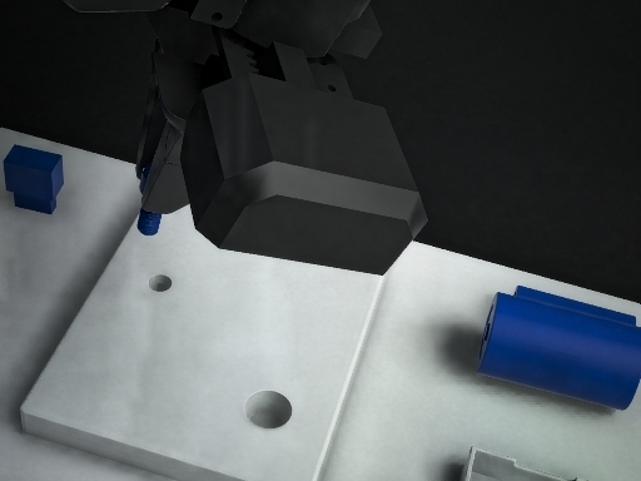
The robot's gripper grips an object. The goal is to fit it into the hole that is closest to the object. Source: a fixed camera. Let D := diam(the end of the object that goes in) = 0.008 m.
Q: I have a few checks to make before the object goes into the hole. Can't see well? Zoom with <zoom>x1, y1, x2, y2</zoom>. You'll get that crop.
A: <zoom>100, 180, 230, 310</zoom>
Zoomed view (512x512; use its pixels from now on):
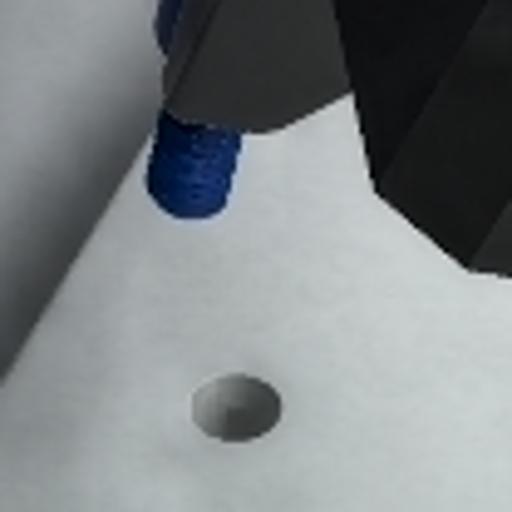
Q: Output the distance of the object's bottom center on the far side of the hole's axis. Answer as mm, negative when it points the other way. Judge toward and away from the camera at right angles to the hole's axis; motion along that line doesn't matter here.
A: -2.2
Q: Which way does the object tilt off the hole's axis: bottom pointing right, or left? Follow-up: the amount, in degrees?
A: Left, 8.8 deg
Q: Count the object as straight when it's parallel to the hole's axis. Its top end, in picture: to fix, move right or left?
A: left
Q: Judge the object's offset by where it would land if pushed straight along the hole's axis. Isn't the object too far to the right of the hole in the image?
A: No
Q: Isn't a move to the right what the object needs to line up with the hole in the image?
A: Yes
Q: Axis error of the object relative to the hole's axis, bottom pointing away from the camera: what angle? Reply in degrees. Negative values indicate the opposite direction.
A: 3.4
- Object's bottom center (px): x=186, y=189
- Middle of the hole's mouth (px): x=235, y=406
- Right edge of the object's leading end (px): x=228, y=194
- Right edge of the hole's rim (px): x=281, y=407
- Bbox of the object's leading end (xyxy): [143, 157, 228, 221]
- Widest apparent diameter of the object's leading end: 87 px
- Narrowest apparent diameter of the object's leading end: 62 px
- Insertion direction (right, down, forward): [-0.12, 0.72, 0.69]
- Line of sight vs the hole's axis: 43.6 deg
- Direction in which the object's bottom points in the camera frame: [-0.27, 0.66, 0.70]
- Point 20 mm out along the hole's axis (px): x=238, y=262
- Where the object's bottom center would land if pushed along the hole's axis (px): x=183, y=422
